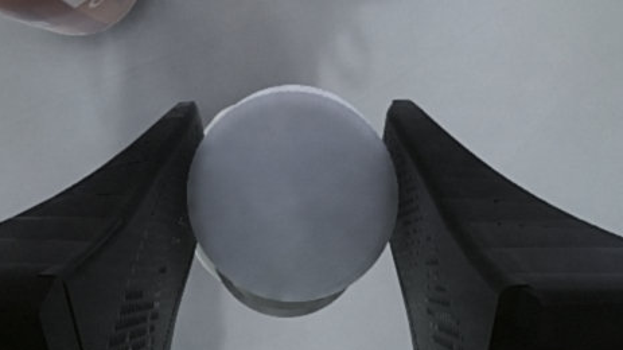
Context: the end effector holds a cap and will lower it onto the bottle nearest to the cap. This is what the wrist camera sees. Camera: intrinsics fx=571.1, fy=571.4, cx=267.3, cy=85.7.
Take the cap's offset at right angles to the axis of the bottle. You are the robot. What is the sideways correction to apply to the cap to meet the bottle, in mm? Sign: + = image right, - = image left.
-0.7 mm

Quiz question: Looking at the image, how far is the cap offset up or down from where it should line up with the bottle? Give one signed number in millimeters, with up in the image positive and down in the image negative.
+13.8 mm

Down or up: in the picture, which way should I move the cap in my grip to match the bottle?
down

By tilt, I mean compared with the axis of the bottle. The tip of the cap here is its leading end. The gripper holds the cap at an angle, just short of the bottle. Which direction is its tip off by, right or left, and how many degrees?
Right, 6 degrees

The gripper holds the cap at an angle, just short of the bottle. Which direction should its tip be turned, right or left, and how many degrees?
Left, 6 degrees

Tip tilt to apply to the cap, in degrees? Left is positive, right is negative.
+6°

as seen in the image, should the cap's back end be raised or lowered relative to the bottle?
it should be raised.

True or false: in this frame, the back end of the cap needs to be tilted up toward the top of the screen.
True

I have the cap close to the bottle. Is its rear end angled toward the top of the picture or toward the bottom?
Bottom
